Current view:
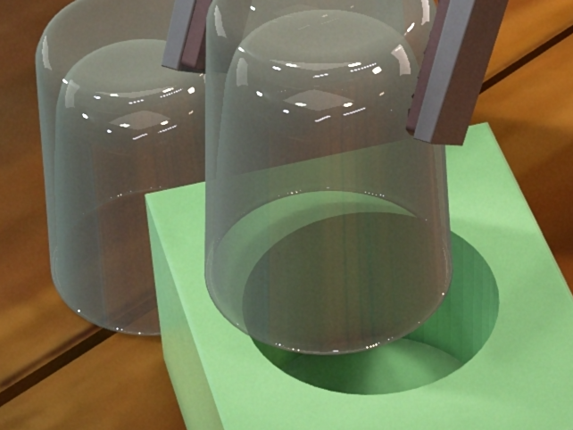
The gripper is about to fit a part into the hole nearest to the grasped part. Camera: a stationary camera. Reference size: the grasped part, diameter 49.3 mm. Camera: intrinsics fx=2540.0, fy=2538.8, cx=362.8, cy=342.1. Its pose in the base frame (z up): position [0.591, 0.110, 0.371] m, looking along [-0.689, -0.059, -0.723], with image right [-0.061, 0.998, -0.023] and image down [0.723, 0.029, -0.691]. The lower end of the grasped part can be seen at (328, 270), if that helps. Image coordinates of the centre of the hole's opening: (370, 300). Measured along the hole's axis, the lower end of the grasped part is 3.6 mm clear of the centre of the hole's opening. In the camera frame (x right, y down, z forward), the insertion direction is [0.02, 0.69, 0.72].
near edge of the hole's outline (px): (374, 395)
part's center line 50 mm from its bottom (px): (323, 72)
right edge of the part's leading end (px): (452, 266)
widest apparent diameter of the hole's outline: 257 px
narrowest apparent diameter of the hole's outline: 182 px
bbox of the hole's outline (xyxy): [242, 211, 499, 395]
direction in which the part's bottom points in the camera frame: [0.01, 0.71, 0.70]
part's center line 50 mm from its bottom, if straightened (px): (319, 77)
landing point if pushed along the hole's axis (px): (329, 283)
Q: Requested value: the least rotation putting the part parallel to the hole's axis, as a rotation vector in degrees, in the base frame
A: [1, 2, 0]
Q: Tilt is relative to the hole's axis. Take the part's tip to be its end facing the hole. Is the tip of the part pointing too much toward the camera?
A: Yes
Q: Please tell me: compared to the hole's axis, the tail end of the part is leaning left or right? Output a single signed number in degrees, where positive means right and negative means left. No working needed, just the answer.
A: 1
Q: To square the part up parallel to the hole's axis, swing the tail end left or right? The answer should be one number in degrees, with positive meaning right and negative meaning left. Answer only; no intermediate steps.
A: -1
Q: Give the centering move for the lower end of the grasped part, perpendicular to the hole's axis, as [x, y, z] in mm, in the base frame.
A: [4.5, 8.5, 0.0]
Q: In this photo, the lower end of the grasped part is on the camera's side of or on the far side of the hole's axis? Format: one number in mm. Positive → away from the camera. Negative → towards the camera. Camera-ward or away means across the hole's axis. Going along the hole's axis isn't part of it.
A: 5
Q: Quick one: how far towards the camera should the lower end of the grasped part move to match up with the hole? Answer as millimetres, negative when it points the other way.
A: 5
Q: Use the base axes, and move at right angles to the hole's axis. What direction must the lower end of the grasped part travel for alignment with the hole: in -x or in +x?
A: +x
